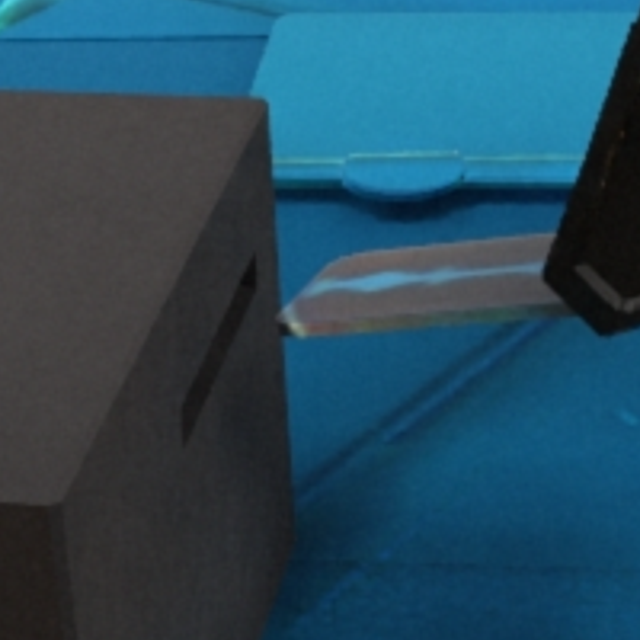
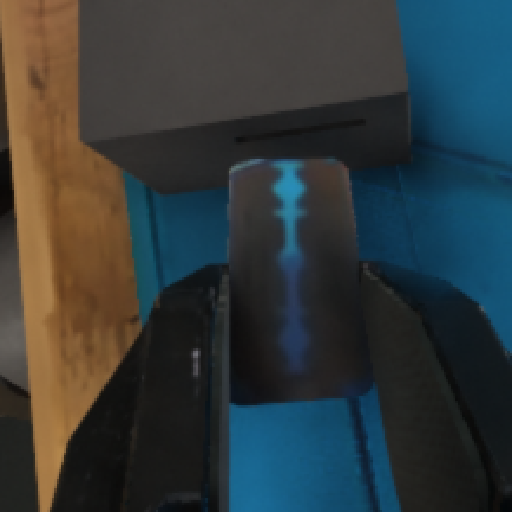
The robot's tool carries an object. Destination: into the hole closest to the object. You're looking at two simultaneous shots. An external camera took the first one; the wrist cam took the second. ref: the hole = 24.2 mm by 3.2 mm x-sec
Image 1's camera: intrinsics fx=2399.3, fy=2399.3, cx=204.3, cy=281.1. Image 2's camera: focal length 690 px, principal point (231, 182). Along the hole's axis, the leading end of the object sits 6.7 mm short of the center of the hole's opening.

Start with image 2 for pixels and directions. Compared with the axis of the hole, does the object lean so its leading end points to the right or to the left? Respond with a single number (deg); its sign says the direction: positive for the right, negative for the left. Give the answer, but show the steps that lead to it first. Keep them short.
Leading end at (288, 158)
30 mm back along its center line: (294, 331)
If it were straight, that would be at (304, 335)
The difference has a component of 9.4 px to the left
At about 6.31 px/mm, that's 9.4 / 6.31 = 1.5 mm
Its rear end leans asin(1.5 / 30) = 3° that way, so its leading end points to the right
Final answer: 3

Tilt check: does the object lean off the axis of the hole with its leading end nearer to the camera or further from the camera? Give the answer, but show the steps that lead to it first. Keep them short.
If it were straight, the object would be seen about 72° from end-on
It's seen about 63° from end-on
Its rear end leans 72 - 63 = 9° nearer to the camera, so its leading end points further from the camera
Final answer: further

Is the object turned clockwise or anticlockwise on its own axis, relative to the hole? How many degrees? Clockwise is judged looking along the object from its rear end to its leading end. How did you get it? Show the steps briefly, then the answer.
Across its leading end, its midline runs from (232, 159) to (344, 158)
Matched to the hole, that would run from (234, 165) to (344, 152)
So it's rolled about 14° clockwise
Final answer: clockwise, 14 deg

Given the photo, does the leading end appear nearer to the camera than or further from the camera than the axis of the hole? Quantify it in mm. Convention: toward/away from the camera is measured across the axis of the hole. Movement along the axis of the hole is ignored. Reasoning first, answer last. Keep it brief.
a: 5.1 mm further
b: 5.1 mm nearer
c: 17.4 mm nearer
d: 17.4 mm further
Image 2: leading end at (288, 158), hole at (298, 131)
Image 1: leading end at (302, 294), hole at (221, 344)
Let g be the gap along the axis, d the offset away from image 2's camera, and s the offset to the right in image 2
s ≈ -2.3 mm
In image 2 it looks 4.6 mm out along the axis: 0.94 g + 0.34 d = 4.6
In image 1 it looks -3.9 mm across the axis (down is positive): 0.93 d - 0.38 s = -3.9
Solving: g = 6.8 mm, d = -5.1 mm
Final answer: b
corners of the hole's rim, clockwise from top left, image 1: (254, 250), (257, 286), (183, 449), (180, 410)
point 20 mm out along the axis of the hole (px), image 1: (492, 359)
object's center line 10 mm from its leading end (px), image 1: (438, 282)
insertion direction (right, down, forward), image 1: [-0.97, -0.05, 0.24]
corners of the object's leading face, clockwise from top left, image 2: (232, 158), (344, 157), (344, 159), (232, 160)
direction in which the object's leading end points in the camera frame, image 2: [0.00, -0.91, 0.42]
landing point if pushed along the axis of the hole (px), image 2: (285, 122)
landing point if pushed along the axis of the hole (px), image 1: (211, 290)
